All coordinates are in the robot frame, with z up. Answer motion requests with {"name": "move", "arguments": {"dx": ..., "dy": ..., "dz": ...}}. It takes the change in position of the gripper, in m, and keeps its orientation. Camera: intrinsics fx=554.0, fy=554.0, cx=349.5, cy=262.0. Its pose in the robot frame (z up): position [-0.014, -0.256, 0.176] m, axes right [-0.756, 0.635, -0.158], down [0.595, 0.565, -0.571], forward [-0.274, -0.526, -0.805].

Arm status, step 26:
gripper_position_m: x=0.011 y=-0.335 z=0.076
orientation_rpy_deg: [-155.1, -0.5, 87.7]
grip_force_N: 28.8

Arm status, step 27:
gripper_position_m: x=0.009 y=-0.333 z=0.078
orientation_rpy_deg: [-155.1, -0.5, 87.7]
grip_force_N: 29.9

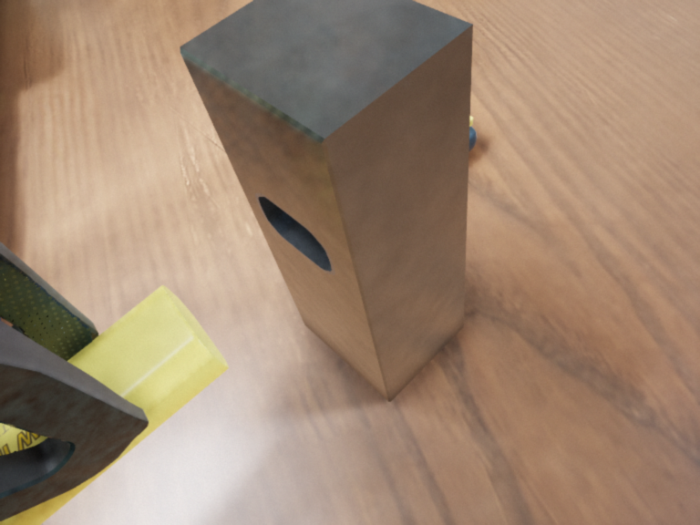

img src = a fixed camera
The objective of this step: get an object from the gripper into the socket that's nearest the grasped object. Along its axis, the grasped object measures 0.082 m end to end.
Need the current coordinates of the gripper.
x=0.009 y=-0.333 z=0.078
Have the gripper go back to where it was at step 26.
{"name": "move", "arguments": {"dx": 0.002, "dy": -0.002, "dz": -0.002}}
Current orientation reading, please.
[-155.1, -0.5, 87.7]
